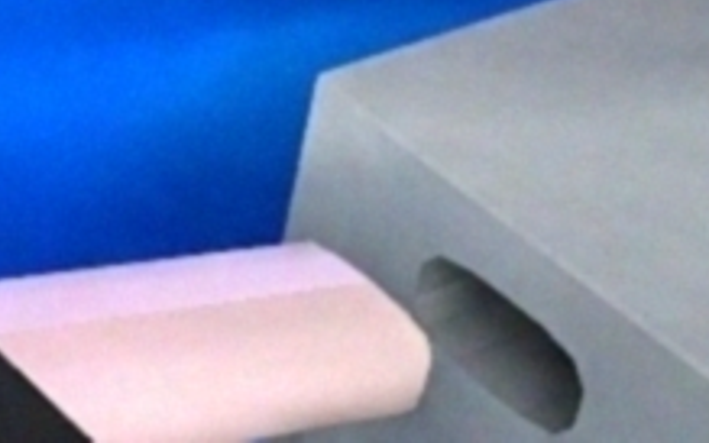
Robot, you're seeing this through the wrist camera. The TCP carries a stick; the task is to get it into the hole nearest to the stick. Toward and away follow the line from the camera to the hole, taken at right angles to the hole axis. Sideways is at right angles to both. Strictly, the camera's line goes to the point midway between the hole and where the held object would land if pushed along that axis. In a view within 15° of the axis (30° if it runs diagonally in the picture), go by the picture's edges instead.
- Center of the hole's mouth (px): [495, 342]
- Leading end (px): [376, 322]
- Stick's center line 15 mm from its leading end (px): [162, 355]
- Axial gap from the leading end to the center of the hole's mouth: 7.8 mm
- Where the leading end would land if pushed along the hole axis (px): [474, 281]

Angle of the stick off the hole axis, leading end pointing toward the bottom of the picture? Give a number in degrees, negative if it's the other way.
+10

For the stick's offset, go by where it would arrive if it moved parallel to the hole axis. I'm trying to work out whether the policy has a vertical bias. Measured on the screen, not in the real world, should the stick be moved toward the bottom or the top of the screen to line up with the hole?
Bottom

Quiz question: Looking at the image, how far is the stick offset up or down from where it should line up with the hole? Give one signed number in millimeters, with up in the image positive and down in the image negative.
+3.6 mm
